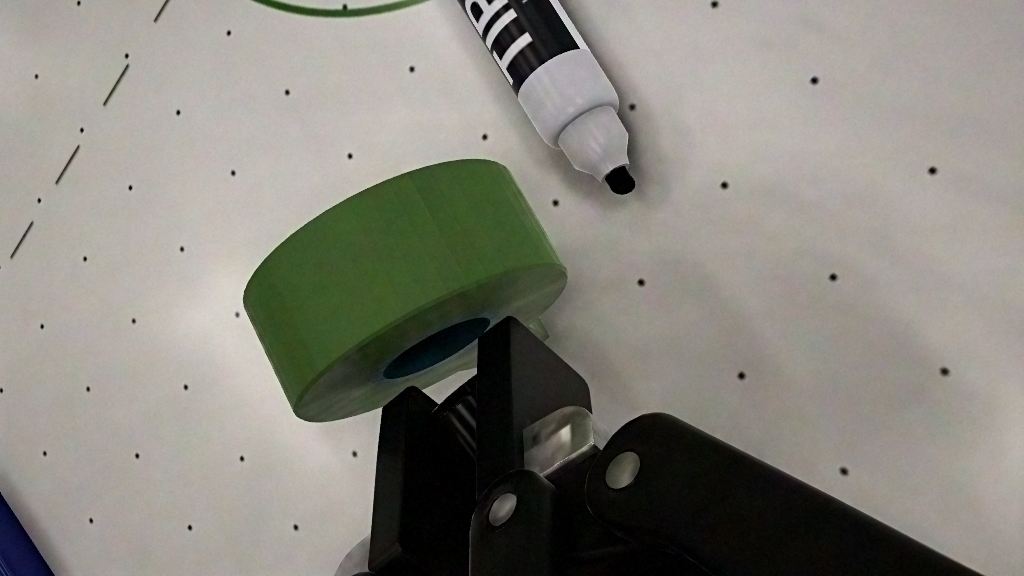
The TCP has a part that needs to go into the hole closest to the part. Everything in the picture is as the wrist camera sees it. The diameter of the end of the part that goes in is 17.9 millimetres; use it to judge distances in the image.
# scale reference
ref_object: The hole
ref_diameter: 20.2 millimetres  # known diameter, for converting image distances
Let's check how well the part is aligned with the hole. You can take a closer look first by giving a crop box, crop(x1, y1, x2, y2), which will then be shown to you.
crop(330, 290, 520, 480)
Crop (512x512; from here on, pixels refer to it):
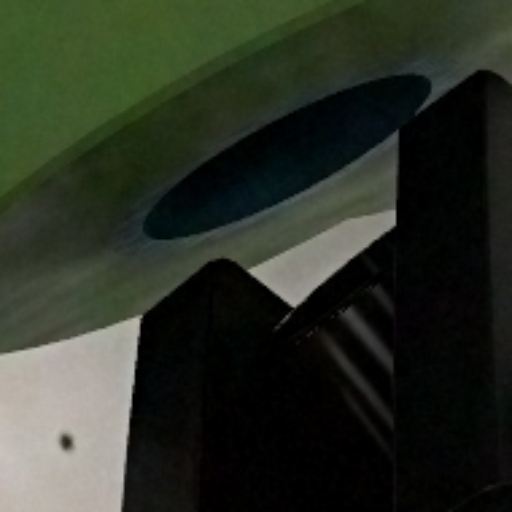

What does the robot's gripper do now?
Tilt the part's back end 11° left and 18° closer to the camera, pivoting on its leading end. Then slide it straight in.
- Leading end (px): [353, 275]
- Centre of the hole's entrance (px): [289, 158]
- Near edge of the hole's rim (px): [270, 123]
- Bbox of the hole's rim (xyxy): [143, 73, 432, 239]
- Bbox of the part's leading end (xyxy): [252, 192, 455, 358]
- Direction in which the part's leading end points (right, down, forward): [-0.62, -0.78, -0.07]
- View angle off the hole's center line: 77°
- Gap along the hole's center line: 8.4 mm
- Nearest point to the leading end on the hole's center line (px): [351, 275]
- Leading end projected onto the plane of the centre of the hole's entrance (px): [291, 157]
